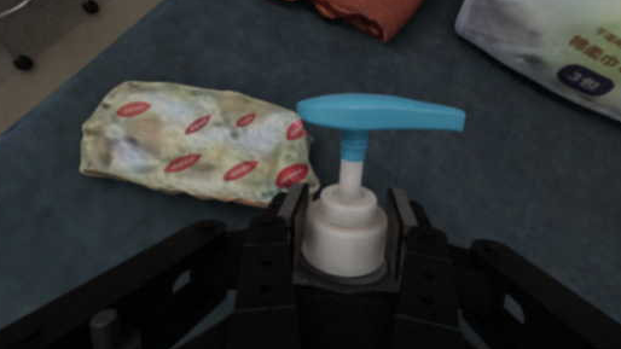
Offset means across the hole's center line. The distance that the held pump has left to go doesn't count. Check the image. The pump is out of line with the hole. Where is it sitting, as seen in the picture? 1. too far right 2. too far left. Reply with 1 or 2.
1
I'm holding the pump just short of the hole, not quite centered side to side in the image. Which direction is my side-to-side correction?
Leftward.
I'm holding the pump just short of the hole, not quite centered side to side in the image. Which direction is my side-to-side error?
Rightward.
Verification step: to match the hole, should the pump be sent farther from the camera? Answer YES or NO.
YES
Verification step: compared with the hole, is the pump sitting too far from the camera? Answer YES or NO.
NO
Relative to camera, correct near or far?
Far
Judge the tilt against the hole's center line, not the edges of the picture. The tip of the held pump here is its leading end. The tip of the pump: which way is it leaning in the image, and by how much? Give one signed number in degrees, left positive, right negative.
-7°
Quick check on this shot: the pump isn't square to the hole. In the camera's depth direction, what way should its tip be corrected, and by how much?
Toward the camera, 5°
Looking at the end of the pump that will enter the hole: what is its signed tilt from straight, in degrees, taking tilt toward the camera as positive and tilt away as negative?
-5°
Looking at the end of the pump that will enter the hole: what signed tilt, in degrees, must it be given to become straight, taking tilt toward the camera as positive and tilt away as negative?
5°
